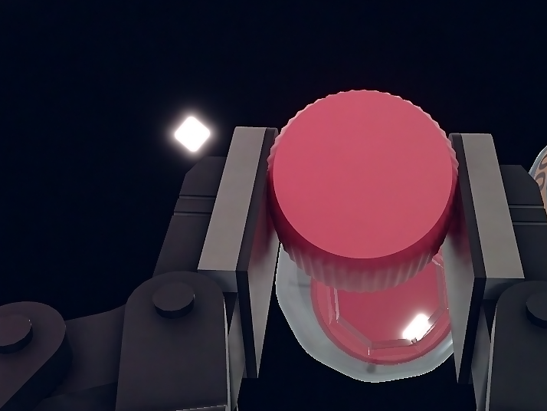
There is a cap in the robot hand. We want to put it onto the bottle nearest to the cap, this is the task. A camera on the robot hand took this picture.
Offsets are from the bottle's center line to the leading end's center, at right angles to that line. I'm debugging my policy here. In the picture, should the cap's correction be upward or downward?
Downward
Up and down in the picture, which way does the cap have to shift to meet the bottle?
Down
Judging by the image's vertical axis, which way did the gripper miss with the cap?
Up
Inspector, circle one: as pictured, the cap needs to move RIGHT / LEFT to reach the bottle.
Right
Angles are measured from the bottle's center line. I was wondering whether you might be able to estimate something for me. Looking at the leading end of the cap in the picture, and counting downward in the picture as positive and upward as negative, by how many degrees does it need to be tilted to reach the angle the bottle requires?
-16°
